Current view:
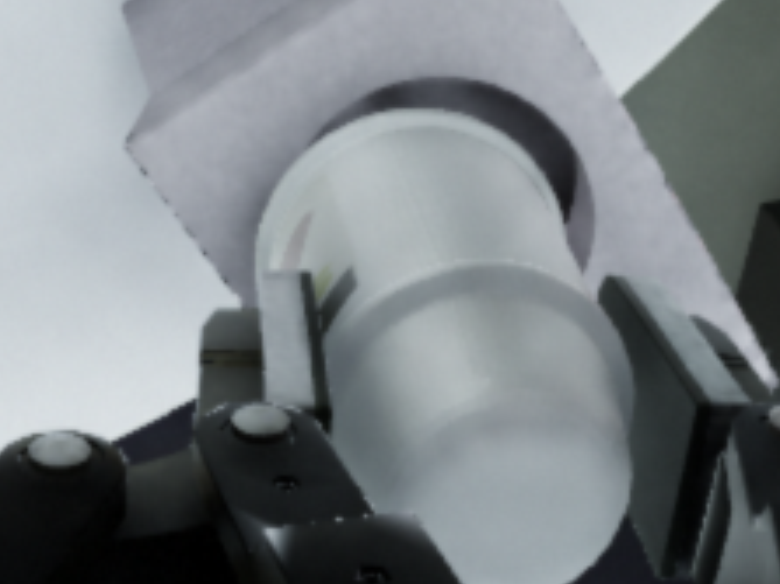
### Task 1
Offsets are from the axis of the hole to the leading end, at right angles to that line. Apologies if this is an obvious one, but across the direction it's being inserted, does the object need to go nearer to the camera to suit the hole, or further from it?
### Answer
nearer

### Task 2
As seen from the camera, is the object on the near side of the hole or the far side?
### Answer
far

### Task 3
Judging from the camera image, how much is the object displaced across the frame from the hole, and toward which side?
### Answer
4.7 mm toward the left

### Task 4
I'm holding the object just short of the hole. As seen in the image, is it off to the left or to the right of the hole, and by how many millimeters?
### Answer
To the left, 4.7 mm

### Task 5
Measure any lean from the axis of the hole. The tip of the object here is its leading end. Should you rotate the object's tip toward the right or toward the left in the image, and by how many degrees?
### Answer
Toward the right, 7°

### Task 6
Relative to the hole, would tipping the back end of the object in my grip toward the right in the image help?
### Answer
No
